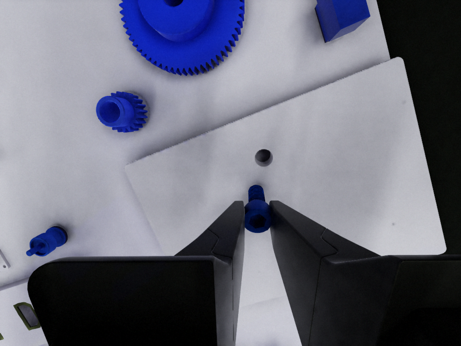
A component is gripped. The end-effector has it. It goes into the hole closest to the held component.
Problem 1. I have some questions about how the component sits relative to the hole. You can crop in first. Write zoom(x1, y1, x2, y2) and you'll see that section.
zoom(180, 90, 320, 230)
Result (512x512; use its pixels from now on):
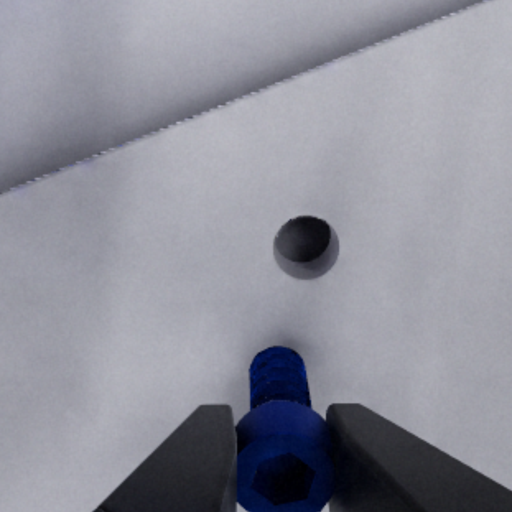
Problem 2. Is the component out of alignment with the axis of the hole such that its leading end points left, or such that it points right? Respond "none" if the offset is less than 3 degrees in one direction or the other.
none
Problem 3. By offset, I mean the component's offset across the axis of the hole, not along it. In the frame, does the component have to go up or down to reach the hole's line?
It has to go up in the frame.
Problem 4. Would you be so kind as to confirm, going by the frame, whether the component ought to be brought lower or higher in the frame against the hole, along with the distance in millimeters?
Higher, 18.0 mm
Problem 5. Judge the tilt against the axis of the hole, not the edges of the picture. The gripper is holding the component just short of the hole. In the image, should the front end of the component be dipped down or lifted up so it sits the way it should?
down
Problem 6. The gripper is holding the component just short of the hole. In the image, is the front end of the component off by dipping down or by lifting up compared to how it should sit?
up
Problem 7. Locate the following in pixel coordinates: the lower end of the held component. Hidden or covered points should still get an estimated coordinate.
(277, 369)
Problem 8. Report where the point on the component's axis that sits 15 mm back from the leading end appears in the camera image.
(280, 422)
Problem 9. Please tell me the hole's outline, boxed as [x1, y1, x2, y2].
[274, 216, 337, 279]
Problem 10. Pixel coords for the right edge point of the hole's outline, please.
(338, 248)
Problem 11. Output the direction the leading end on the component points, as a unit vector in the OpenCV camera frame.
[0.07, -0.39, 0.92]
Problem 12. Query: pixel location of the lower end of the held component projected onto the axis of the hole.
(306, 249)
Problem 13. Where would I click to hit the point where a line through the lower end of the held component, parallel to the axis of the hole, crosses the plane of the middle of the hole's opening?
(277, 366)
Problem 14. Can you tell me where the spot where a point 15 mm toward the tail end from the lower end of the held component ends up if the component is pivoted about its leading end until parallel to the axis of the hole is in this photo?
(279, 403)
